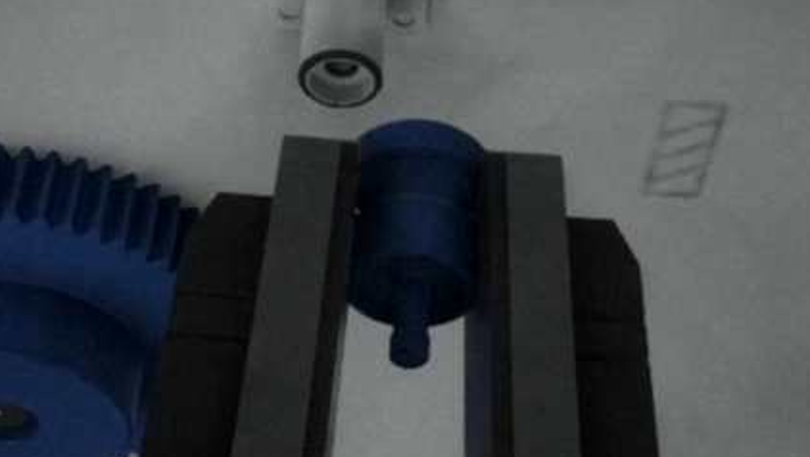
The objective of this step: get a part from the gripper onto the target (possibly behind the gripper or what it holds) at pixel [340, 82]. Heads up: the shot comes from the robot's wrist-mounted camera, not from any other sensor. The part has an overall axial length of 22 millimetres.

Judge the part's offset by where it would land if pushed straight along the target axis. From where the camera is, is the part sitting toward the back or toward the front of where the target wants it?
front

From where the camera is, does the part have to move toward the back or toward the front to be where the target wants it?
back

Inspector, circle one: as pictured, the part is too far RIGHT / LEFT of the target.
Right

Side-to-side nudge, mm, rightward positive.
-8 mm
